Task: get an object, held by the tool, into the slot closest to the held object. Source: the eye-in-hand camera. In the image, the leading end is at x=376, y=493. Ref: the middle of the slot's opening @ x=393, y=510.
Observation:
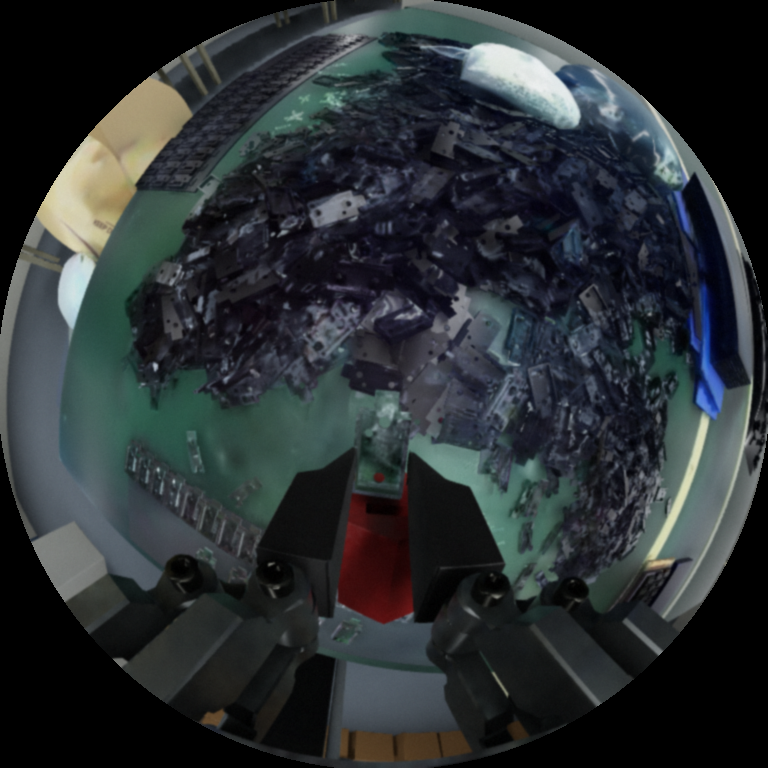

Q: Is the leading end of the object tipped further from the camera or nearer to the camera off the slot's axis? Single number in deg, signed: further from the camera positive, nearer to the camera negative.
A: 0.4

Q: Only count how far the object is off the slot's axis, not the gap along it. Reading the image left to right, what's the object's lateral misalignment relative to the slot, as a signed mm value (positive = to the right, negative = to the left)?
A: -6.9 mm

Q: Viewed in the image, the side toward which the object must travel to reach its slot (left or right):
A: Right

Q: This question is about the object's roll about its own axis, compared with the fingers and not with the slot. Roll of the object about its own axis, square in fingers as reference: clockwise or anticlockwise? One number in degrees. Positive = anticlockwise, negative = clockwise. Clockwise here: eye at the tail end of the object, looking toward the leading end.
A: -8.1

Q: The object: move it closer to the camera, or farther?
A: Closer

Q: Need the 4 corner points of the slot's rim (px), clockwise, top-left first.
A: x=366, y=503, x=419, y=507, x=423, y=516, x=365, y=513

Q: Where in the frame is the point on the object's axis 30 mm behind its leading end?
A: x=384, y=413

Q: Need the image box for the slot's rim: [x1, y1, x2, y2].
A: [365, 503, 423, 516]

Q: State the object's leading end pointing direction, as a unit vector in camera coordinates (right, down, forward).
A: [-0.10, 1.00, 0.02]

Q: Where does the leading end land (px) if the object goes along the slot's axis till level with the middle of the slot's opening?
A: x=375, y=504
